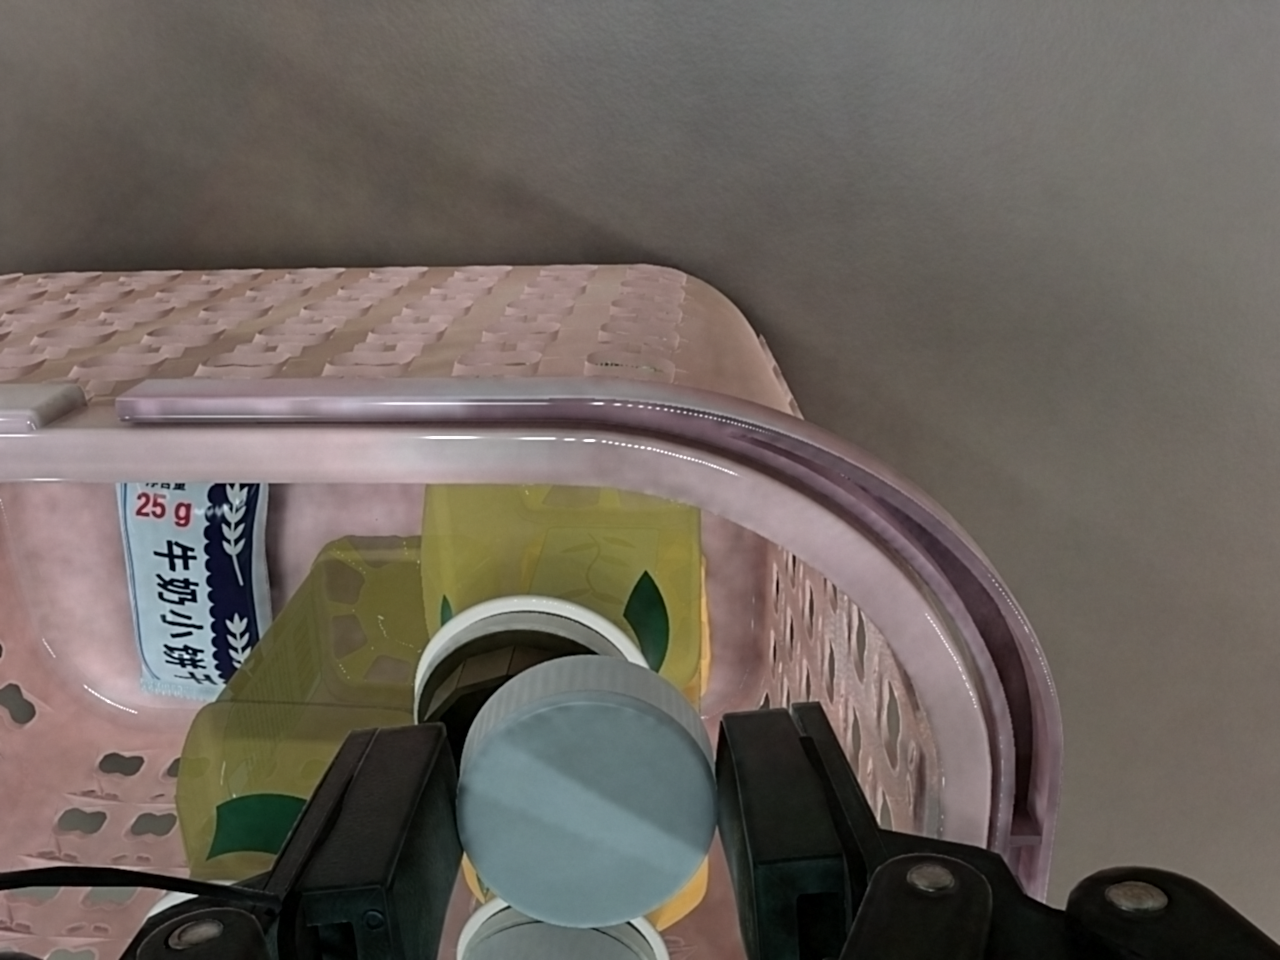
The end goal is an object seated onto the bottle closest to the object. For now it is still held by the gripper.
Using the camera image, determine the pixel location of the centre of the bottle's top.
[521, 762]
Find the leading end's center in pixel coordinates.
[588, 771]
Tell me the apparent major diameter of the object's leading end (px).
252
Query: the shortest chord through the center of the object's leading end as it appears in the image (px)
228
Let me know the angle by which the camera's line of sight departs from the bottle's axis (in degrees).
40
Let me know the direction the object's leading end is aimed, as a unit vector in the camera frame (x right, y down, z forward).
[-0.04, -0.23, 0.97]
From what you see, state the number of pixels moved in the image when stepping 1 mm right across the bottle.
6.3
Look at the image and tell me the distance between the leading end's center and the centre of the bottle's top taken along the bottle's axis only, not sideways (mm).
4
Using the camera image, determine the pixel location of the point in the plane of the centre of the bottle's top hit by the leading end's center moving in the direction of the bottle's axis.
[591, 754]
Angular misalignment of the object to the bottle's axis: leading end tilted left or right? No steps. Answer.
left
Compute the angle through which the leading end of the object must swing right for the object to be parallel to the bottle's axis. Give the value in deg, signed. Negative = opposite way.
4
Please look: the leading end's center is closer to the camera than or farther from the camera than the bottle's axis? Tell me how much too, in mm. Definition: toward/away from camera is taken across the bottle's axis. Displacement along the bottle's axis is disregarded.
4 mm closer
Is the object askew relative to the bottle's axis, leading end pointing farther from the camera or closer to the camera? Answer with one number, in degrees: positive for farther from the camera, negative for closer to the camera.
11
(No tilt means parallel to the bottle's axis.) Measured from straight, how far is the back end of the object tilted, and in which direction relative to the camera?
11°, toward the camera
